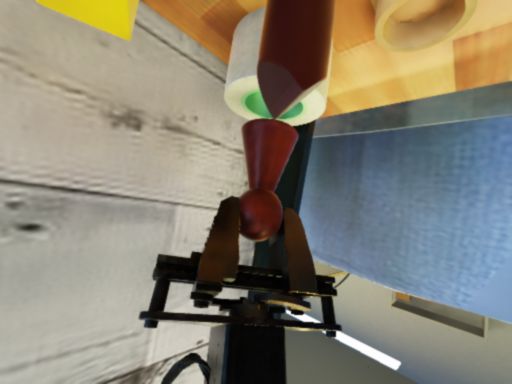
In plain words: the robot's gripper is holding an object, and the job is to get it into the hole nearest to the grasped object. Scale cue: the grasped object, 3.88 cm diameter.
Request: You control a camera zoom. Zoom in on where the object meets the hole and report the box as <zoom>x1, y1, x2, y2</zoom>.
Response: <zoom>180, 30, 410, 260</zoom>
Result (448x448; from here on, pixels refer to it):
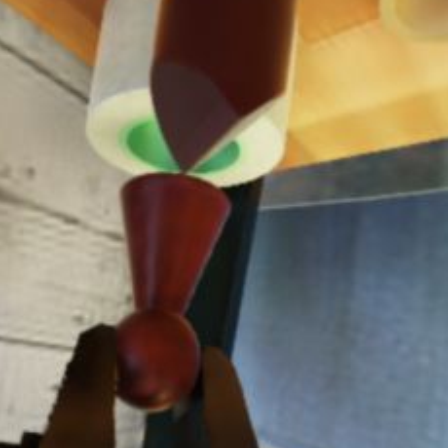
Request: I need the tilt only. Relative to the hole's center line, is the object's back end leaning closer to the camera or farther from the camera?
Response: closer
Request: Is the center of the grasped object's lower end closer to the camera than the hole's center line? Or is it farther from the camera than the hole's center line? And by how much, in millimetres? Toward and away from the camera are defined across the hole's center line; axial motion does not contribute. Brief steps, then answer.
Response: Leading end at (174, 201), hole at (182, 149)
Gap along the axis ≈ 21.2 mm
Pushed straight in, it lands at (182, 143)
Its miss has a component of 5.7 px closer to the camera
Scale that way ≈ 1.33 px/mm
Offset = 5.7 / 1.33 = 4.3 mm
Answer: 4.3 mm closer
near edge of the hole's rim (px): (186, 118)
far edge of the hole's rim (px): (179, 172)
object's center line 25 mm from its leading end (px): (164, 268)
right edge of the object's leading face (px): (230, 209)
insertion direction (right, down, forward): [0.14, -0.99, 0.09]
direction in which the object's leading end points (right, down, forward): [0.14, -0.97, 0.22]
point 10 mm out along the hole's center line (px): (178, 175)
